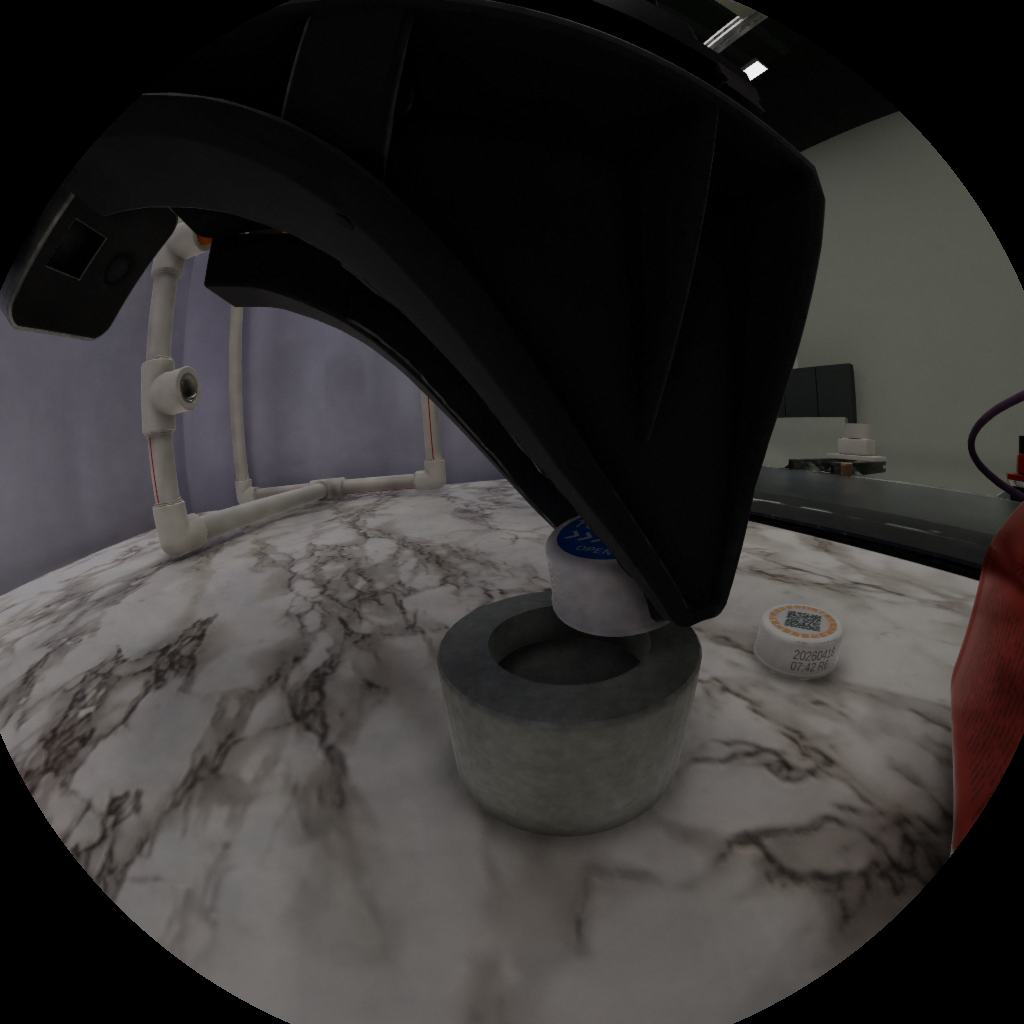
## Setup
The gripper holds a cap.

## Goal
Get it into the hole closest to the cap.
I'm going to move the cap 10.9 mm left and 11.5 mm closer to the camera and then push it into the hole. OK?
Not yet. Tilt the cap's upper end 6.6° right and 10.3° farther from the camera, pivoting on its leading end. Then make that move, and guide it straight in.
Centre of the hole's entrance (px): (569, 637)
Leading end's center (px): (622, 592)
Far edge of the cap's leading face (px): (617, 559)
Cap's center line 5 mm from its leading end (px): (620, 572)
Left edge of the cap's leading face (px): (552, 598)
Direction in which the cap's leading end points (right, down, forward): [0.21, 0.93, 0.32]
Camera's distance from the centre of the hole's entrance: 7.8 cm
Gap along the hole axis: 5.1 mm
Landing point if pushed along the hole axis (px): (621, 613)
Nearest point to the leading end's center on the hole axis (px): (569, 614)
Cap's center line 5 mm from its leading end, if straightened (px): (623, 570)
